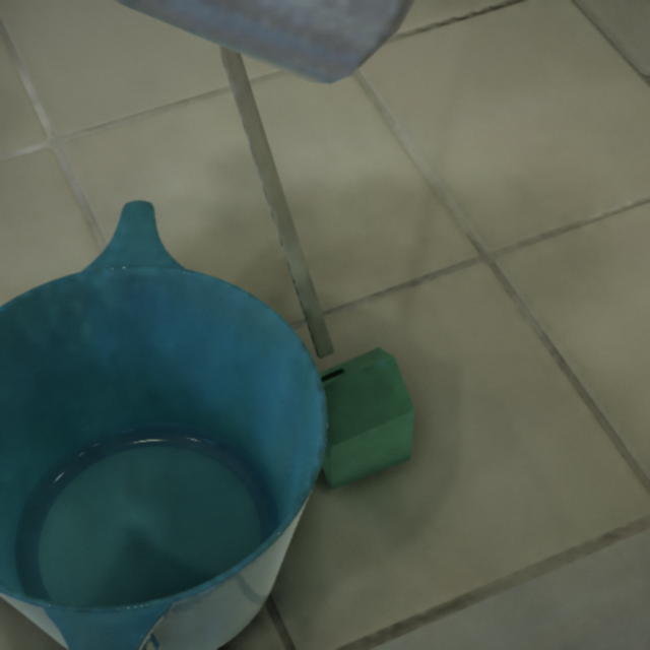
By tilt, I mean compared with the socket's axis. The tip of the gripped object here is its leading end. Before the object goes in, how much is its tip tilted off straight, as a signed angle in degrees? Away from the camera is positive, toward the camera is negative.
+7°
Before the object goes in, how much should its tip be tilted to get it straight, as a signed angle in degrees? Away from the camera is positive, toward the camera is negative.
-7°
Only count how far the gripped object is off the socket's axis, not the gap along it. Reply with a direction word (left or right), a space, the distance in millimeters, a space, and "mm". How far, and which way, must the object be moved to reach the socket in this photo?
left 1.2 mm
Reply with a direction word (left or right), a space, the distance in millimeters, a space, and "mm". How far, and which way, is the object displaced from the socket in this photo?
right 1.2 mm
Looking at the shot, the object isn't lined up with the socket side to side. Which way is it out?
Right
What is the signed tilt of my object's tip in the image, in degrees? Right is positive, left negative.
-4°
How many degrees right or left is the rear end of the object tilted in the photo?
4° right.
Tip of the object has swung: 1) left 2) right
1
